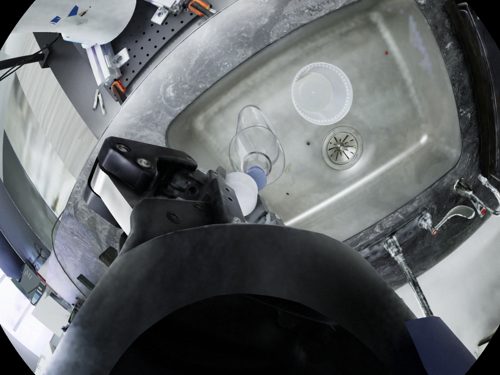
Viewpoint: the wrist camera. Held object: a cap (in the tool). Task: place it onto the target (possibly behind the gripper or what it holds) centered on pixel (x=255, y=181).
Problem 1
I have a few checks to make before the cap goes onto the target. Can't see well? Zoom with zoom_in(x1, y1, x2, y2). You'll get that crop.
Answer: zoom_in(190, 150, 290, 250)
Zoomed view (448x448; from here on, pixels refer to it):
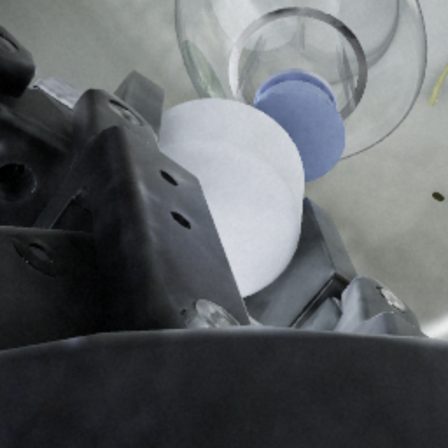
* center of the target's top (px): (293, 139)
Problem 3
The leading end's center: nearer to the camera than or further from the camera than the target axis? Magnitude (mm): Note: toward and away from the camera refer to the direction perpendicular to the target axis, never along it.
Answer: further, 2.8 mm
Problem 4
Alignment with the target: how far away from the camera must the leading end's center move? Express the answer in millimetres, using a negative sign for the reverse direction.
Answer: -2.8
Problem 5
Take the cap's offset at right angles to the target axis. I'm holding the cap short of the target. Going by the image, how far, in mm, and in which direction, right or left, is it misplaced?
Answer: 13.2 mm, left
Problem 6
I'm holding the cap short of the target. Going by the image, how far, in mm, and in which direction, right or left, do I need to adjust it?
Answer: 13.2 mm, right
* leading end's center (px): (216, 178)
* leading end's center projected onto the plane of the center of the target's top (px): (224, 141)
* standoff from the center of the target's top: 14.9 mm
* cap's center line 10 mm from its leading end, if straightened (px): (210, 206)
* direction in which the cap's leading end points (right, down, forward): [0.06, -0.46, 0.89]
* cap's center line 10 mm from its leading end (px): (210, 205)
